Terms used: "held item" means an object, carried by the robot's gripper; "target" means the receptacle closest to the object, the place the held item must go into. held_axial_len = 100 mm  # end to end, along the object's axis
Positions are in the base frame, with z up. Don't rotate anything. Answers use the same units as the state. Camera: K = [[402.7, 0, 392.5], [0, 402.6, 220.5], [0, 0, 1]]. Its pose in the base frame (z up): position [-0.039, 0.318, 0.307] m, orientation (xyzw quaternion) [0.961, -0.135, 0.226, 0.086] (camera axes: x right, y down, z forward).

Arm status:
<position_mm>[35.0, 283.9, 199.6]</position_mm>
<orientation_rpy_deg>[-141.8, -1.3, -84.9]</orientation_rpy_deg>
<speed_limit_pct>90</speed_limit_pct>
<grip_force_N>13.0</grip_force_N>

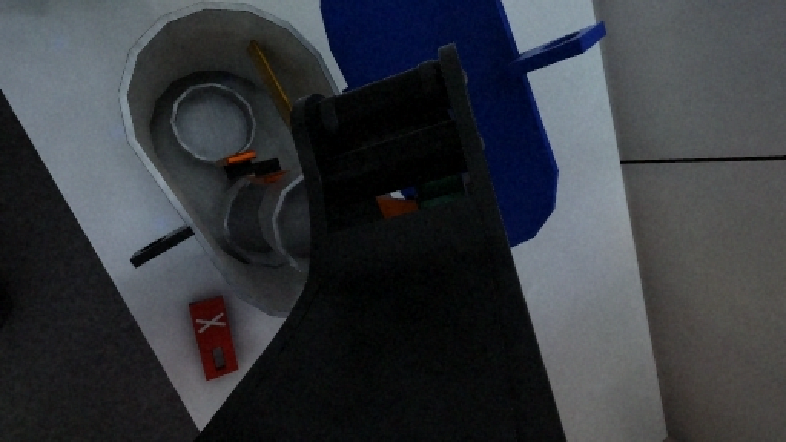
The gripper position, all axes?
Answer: [35.0, 283.9, 199.6]
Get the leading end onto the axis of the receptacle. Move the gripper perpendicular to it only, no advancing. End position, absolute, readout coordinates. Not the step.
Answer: [27.8, 276.8, 199.6]
